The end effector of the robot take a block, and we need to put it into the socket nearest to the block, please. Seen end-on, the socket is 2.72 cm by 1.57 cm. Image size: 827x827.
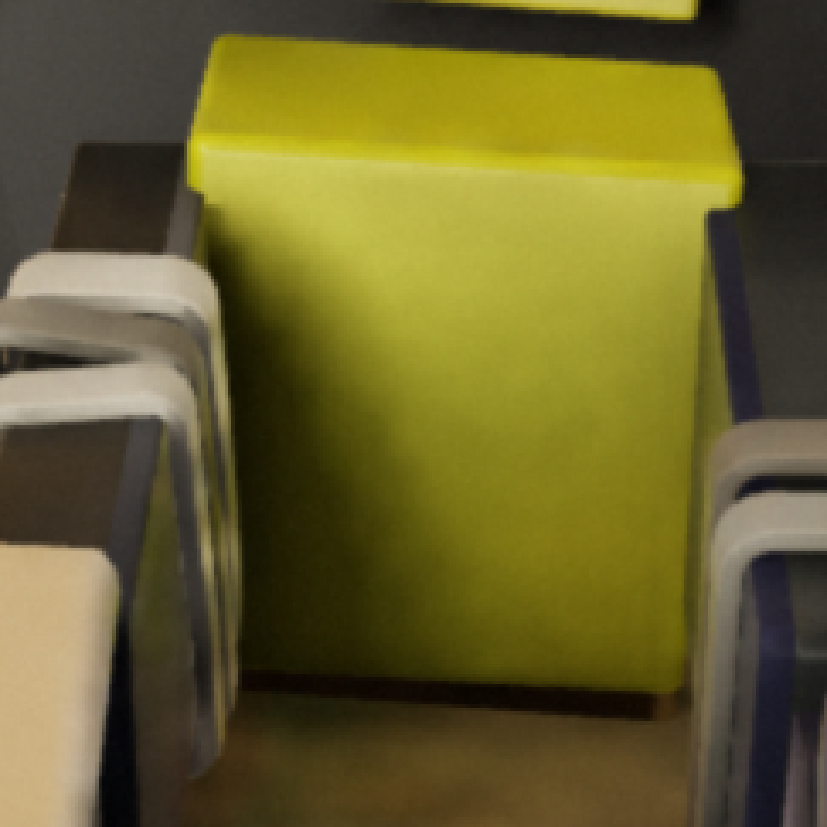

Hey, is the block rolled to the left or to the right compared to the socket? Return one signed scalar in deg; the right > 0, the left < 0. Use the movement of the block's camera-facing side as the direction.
2
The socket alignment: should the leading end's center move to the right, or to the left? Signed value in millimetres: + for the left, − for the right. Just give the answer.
0.2
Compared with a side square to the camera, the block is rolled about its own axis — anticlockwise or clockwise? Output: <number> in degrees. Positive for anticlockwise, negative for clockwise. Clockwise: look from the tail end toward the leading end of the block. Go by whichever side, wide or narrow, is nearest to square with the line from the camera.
2
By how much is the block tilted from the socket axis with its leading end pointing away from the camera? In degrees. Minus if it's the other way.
4
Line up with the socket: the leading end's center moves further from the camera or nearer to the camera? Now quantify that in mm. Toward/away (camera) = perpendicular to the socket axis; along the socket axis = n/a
Further, 1.5 mm
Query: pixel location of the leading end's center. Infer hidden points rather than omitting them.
(429, 609)
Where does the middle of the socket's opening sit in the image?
(424, 633)
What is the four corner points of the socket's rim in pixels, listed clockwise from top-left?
(195, 551), (666, 588), (677, 723), (157, 683)
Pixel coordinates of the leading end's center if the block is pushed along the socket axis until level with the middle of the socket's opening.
(426, 646)
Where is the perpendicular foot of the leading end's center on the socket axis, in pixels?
(427, 596)
